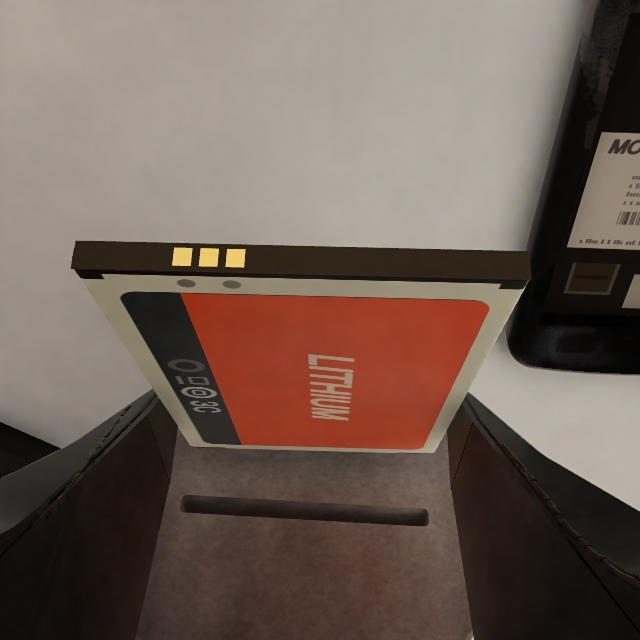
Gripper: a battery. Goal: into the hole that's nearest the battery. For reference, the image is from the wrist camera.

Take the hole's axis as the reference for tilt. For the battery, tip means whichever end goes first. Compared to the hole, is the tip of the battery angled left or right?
Right.

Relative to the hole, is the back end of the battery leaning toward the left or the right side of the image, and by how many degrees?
Toward the left side, 2 degrees

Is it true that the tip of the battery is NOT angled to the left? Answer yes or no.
yes

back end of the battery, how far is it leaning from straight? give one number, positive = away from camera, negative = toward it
-24°

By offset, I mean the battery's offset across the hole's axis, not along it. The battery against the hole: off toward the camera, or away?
away

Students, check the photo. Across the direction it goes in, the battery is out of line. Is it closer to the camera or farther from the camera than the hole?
Farther

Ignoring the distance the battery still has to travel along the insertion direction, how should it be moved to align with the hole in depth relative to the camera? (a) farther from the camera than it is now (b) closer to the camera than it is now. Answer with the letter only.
b

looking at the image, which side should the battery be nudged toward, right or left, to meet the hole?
left
